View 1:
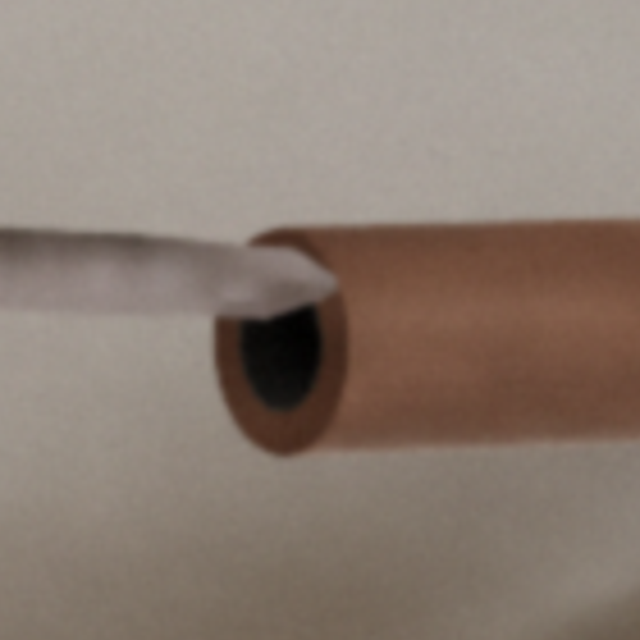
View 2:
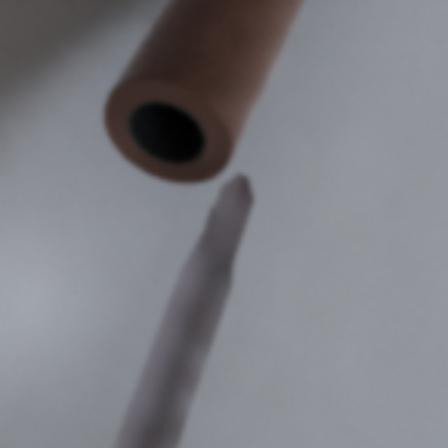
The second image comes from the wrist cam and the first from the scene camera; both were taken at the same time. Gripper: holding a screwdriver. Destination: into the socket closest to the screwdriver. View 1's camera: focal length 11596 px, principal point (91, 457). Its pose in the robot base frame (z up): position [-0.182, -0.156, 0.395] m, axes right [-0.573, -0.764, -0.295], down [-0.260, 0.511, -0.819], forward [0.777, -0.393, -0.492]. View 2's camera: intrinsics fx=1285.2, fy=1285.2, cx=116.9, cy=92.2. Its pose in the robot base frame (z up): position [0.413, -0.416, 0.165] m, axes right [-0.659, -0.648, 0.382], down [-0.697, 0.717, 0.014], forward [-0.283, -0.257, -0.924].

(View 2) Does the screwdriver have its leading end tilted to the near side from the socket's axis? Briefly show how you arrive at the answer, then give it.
If it were straight, the screwdriver would be seen about 47° from end-on
It's seen about 45° from end-on
Its back end leans 47 - 45 = 2° to the near side, so its leading end points to the far side
Final answer: No
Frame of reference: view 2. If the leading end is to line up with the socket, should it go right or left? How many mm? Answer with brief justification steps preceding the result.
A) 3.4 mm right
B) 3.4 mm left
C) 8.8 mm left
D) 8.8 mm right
Leading end at (242, 177), socket at (166, 133)
Gap along the axis ≈ 2.0 mm
Pushed straight in, it lands at (248, 163)
Its miss has a component of 86.7 px right
Scale that way ≈ 9.82 px/mm
Offset = 86.7 / 9.82 = 8.8 mm
Final answer: C
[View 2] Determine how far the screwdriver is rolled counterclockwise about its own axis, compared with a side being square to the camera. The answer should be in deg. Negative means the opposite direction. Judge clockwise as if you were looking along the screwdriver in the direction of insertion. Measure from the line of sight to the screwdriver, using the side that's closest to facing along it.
-4
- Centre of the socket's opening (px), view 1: (280, 342)
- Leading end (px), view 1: (333, 286)
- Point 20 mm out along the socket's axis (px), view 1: (17, 350)
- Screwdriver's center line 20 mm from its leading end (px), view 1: (75, 274)
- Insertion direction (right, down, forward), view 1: [0.81, -0.03, 0.59]
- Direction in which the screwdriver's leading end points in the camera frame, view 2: [0.31, -0.62, 0.72]
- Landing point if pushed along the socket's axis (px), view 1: (360, 285)
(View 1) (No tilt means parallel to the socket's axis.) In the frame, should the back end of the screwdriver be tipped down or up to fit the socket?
down
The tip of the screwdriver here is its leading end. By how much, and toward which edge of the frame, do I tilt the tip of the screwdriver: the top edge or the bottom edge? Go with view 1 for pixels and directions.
3° toward the top edge
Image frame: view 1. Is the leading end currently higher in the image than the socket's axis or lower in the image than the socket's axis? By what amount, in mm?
Higher, 3.3 mm
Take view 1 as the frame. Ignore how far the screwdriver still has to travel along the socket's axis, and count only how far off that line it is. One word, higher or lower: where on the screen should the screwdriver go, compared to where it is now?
lower
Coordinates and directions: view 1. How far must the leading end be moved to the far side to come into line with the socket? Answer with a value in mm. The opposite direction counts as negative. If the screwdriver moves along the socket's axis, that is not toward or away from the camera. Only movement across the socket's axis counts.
8.3
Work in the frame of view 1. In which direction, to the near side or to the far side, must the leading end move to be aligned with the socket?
Far side
